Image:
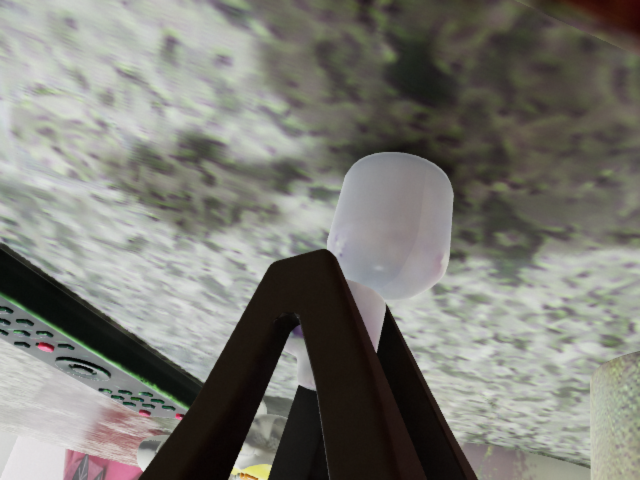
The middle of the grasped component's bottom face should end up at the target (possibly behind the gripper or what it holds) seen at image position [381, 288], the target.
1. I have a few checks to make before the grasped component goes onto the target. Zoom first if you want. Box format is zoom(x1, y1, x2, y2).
zoom(210, 150, 520, 460)
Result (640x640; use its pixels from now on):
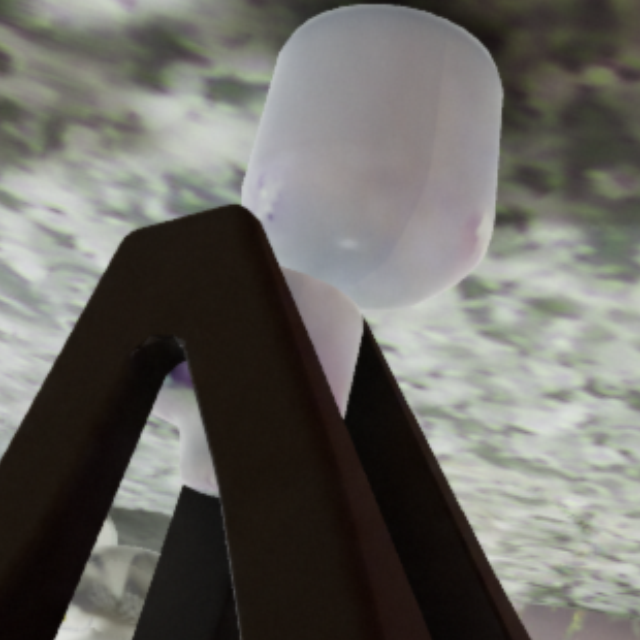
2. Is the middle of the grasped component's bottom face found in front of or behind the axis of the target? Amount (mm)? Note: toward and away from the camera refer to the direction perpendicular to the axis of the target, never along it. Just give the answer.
in front, 9 mm
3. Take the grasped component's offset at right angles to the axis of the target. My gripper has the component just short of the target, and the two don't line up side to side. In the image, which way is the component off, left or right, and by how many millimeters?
Left, 10 mm
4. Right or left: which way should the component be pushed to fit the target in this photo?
It should be pushed to the right.
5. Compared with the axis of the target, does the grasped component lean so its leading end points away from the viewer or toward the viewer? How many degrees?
toward, 5 degrees
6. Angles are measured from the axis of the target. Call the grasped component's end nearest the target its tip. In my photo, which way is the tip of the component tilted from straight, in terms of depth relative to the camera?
Toward the camera
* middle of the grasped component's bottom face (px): (258, 296)
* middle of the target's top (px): (353, 285)
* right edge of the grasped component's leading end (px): (365, 317)
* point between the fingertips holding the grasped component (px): (248, 268)
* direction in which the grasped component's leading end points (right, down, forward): [0.20, -0.89, 0.41]
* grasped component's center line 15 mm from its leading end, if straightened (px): (230, 429)
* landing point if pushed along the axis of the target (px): (271, 231)
